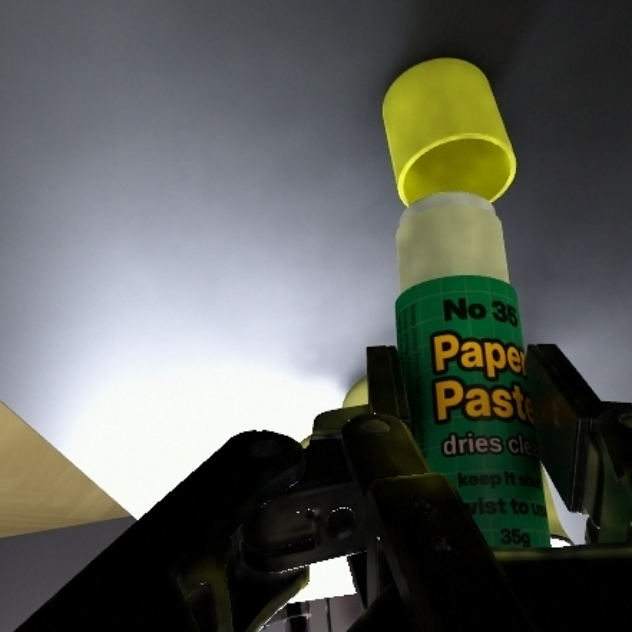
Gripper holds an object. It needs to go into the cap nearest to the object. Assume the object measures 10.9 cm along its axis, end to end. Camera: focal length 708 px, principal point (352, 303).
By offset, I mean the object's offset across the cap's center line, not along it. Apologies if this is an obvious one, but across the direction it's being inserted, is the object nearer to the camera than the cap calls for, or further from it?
further
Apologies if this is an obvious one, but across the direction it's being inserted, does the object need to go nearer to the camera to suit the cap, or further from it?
nearer
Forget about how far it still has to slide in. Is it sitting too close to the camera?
No
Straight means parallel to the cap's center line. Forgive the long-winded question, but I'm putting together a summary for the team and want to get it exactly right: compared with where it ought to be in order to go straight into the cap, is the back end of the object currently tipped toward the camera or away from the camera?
Away
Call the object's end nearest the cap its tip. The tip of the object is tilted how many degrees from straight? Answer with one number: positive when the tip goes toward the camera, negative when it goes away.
+7°
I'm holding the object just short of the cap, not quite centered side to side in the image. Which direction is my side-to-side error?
Leftward.
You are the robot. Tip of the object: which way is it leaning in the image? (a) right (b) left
a
